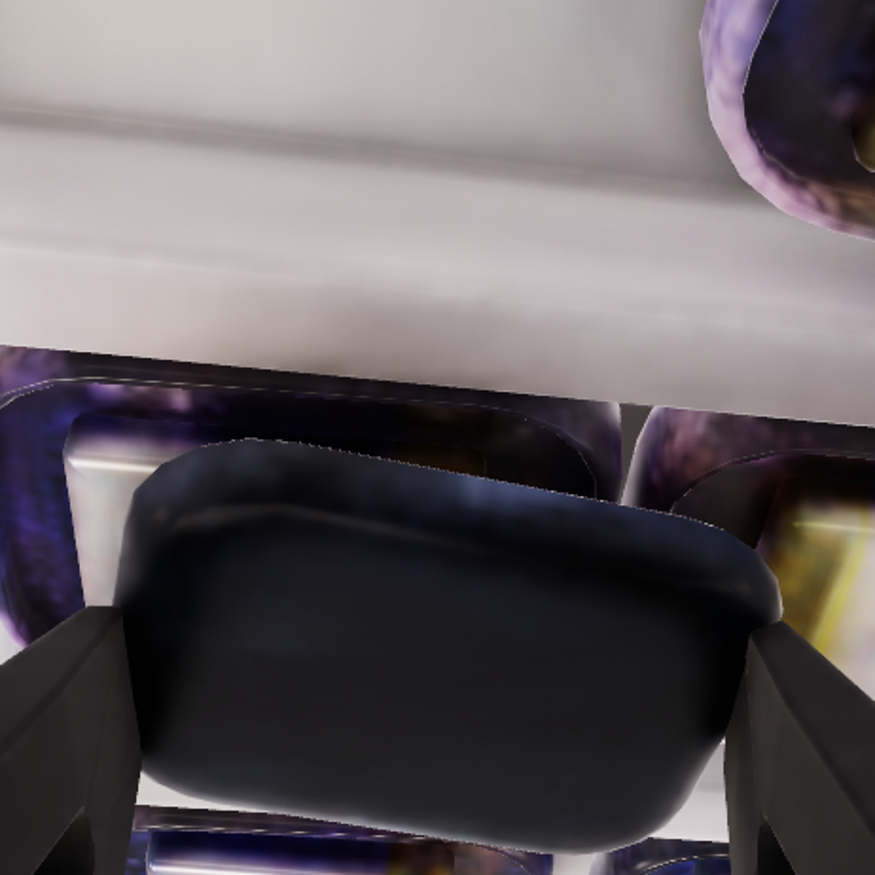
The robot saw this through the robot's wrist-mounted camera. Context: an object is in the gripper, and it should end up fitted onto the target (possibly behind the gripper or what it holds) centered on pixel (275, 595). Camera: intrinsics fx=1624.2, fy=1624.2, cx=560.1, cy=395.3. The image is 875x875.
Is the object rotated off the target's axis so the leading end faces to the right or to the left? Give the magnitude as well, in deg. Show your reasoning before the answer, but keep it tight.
Leading end at (432, 660)
10 mm back along its center line: (423, 774)
If it were straight, that would be at (424, 780)
The difference has a component of 1.9 px to the left
At about 14.57 px/mm, that's 1.9 / 14.57 = 0.1 mm
Its rear end leans asin(0.1 / 10) = 1° that way, so its leading end points to the right
=> Right, 1 degree
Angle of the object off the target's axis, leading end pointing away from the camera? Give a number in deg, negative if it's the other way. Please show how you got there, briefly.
Leading end at (432, 660)
10 mm back along its center line: (423, 774)
If it were straight, that would be at (424, 780)
The difference has a component of 5.5 px nearer to the camera
At about 7.79 px/mm, that's 5.5 / 7.79 = 0.7 mm
Its rear end leans asin(0.7 / 10) = 4° that way, so its leading end points further from the camera
=> 4
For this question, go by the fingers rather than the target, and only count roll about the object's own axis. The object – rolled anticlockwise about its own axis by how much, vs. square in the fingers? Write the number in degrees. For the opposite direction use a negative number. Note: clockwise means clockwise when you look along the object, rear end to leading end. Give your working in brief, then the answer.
Across its leading end, its midline runs from (112, 605) to (732, 711)
Square in the fingers, that would run from (113, 650) to (747, 670)
So it's rolled about 12° clockwise
=> -12
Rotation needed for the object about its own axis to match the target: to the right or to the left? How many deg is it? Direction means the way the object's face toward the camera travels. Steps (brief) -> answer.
Across its leading end, its midline runs from (112, 605) to (732, 711)
Matched to the target, that would run from (111, 635) to (743, 684)
So it's rolled about 8° to the right
=> Left, 8 degrees
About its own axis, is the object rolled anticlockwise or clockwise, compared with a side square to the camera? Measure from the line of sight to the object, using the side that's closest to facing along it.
Clockwise
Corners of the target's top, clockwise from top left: (56, 459), (486, 492), (458, 708), (90, 684)
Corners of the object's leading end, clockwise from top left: (137, 409), (825, 541), (656, 850), (91, 763)
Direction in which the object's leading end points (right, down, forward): [0.00, -0.66, 0.75]
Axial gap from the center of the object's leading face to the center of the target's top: 4.7 mm
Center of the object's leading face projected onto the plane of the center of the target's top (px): (435, 609)
